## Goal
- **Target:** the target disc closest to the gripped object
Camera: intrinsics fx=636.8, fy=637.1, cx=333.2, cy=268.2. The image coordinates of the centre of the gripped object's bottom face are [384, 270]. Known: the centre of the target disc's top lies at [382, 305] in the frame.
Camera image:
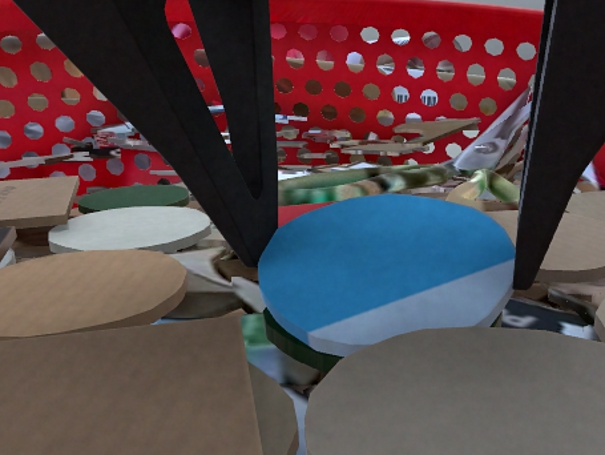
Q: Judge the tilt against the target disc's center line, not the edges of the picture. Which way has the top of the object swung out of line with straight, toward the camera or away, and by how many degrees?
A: Toward the camera, 16°
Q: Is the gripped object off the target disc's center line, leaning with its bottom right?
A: yes
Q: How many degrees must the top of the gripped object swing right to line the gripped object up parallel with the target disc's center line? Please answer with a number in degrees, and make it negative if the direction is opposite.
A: 3
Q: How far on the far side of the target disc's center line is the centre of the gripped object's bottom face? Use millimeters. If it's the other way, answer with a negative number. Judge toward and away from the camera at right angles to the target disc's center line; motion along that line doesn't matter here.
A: 0.7
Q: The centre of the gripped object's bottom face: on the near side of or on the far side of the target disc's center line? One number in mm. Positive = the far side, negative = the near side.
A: 0.7
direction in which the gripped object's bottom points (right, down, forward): [0.10, 0.80, 0.59]
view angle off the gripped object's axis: 53 degrees
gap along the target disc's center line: 8.1 mm
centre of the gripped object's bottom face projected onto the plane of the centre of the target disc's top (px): [383, 303]
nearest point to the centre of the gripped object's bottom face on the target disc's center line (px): [383, 271]
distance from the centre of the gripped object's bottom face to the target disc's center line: 0.8 mm
